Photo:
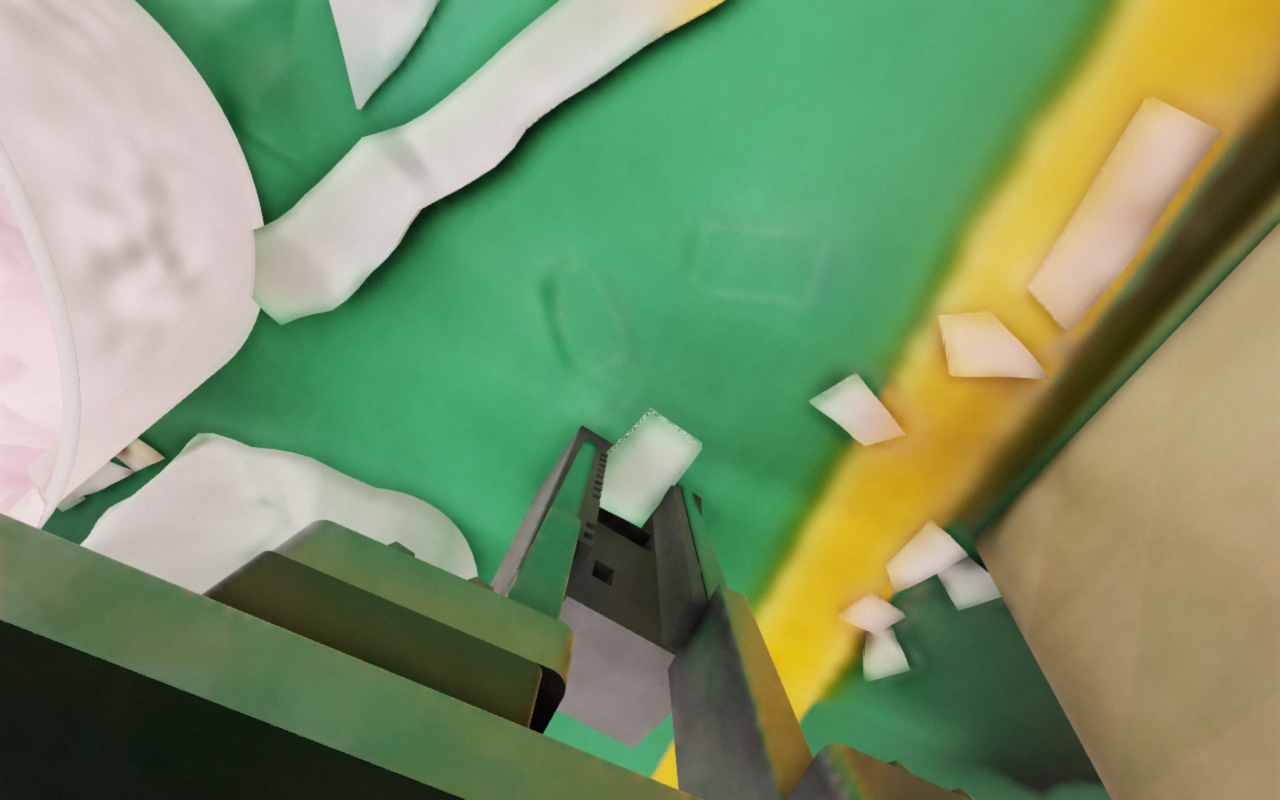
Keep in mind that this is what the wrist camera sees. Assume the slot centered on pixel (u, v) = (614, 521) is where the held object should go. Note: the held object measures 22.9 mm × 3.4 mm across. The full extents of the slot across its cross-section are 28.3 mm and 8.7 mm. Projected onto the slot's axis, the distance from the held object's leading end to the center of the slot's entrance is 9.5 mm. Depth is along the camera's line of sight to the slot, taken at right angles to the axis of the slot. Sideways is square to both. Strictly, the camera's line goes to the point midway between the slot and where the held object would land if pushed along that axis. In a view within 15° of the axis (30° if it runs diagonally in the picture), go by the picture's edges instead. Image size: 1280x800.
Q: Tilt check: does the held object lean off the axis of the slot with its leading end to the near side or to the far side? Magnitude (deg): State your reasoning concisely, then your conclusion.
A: Leading end at (608, 507)
30 mm back along its center line: (669, 439)
If it were straight, that would be at (665, 433)
The difference has a component of 2.1 px to the near side
At about 1.46 px/mm, that's 2.1 / 1.46 = 1.4 mm
Its rear end leans asin(1.4 / 30) = 3° that way, so its leading end points to the far side
Final answer: far side, 3 degrees

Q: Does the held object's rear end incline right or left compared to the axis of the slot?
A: right

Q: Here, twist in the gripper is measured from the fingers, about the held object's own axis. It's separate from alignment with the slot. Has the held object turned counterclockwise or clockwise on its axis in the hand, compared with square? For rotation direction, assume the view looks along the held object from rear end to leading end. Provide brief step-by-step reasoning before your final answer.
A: Across its leading end, its midline runs from (575, 490) to (640, 524)
Square in the fingers, that would run from (575, 487) to (640, 527)
So it's rolled about 7° counterclockwise
Final answer: counterclockwise

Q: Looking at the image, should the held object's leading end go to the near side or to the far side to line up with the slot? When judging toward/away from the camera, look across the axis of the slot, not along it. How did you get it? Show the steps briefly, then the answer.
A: Leading end at (608, 507), slot at (614, 521)
Gap along the axis ≈ 9.5 mm
Pushed straight in, it lands at (592, 529)
Its miss has a component of 19.9 px to the near side
Scale that way ≈ 1.92 px/mm
Offset = 19.9 / 1.92 = 10.4 mm
Final answer: far side

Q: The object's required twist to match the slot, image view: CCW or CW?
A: CW

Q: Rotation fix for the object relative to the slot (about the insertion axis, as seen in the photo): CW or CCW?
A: CW

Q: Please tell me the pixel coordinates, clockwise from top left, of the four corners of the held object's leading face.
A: (575, 486), (640, 521), (640, 528), (574, 493)

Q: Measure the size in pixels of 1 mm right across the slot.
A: 3.2

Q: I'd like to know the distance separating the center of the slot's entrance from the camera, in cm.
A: 16.6 cm

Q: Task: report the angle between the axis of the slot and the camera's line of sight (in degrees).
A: 56 degrees
